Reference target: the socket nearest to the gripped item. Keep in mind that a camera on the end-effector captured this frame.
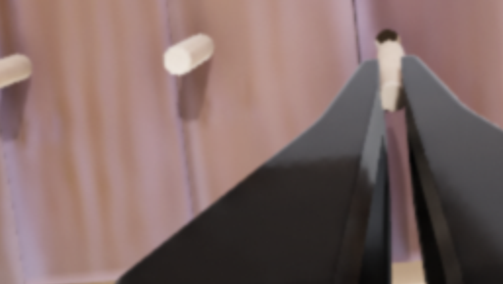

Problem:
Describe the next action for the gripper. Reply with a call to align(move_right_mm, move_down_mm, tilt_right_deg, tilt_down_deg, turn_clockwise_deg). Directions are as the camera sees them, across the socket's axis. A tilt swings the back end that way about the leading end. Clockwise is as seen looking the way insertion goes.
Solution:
align(-0.4, -1.7, 1, -7, 0)
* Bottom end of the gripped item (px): (390, 52)
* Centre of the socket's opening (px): (387, 41)
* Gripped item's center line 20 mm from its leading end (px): (391, 80)
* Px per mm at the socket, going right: 4.6

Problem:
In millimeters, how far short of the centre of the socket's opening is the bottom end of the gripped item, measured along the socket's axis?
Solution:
Unclear when looking along the axis: about 0 to 16 mm. A side view would help.
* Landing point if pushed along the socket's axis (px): (389, 49)
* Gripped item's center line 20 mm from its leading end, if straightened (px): (392, 68)
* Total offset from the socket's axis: 1.8 mm
